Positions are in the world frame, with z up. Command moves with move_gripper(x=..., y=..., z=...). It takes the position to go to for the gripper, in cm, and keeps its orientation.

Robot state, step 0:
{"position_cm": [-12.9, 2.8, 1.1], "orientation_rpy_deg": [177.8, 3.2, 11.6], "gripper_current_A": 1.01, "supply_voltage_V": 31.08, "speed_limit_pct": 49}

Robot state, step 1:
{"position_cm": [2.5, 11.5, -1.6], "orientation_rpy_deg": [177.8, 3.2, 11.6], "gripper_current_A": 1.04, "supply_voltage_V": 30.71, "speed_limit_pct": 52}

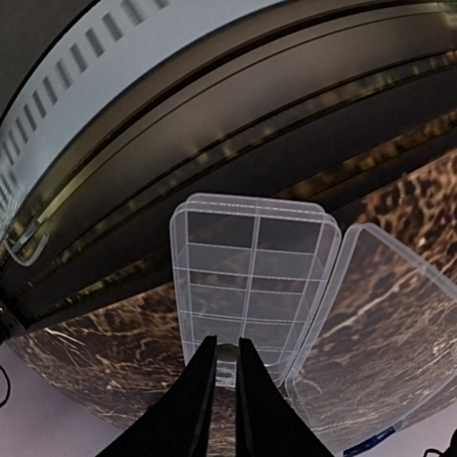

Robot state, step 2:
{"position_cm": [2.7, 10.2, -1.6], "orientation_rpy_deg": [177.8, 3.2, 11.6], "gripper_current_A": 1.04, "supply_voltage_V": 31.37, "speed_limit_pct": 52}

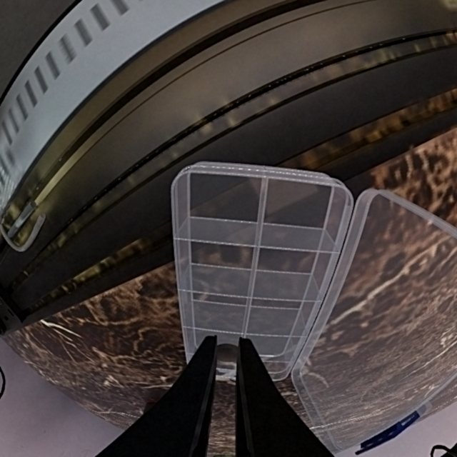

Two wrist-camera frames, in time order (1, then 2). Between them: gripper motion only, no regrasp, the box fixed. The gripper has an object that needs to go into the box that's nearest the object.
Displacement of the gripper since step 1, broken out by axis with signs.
[0.2, -1.3, 0.0]
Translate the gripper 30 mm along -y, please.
move_gripper(x=2.7, y=7.2, z=-1.6)
